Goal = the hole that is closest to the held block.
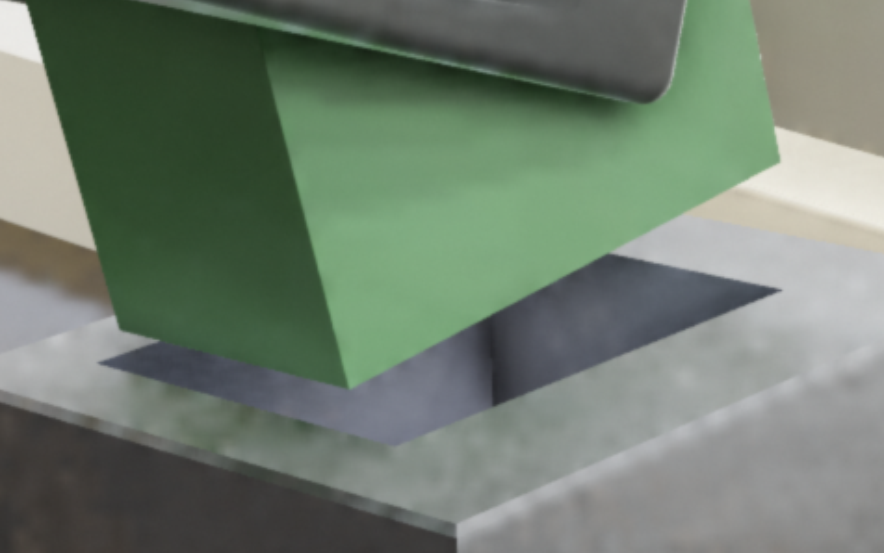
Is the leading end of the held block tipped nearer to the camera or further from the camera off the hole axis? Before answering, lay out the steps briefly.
If it were straight, the held block would be seen about 74° from end-on
It's seen about 71° from end-on
Its tail end leans 74 - 71 = 3° nearer to the camera, so its leading end points further from the camera
Answer: further

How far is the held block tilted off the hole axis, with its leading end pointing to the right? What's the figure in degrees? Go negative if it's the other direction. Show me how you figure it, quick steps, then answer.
Leading end at (449, 246)
10 mm back along its center line: (416, 108)
If it were straight, that would be at (444, 102)
The difference has a component of 28.6 px to the left
At about 15.0 px/mm, that's 28.6 / 15.0 = 1.9 mm
Its tail end leans asin(1.9 / 10) = 11° that way, so its leading end points to the right
Answer: 11

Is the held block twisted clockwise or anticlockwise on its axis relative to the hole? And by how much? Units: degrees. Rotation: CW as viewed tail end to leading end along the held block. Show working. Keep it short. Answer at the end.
Across its leading end, its midline runs from (228, 359) to (651, 143)
Matched to the hole, that would run from (256, 364) to (623, 141)
So it's rolled about 8° clockwise
Answer: 8° clockwise

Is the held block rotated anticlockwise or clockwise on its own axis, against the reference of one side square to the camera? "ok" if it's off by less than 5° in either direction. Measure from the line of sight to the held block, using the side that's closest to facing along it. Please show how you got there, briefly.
Across its leading end, its midline runs from (228, 359) to (651, 143)
Square to the camera, that would run from (175, 313) to (726, 179)
So it's rolled about 36° anticlockwise
Answer: anticlockwise
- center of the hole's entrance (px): (446, 325)
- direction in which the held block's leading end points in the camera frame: [0.24, 0.90, 0.38]
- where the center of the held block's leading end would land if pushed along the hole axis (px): (452, 325)
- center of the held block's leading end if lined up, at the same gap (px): (443, 246)
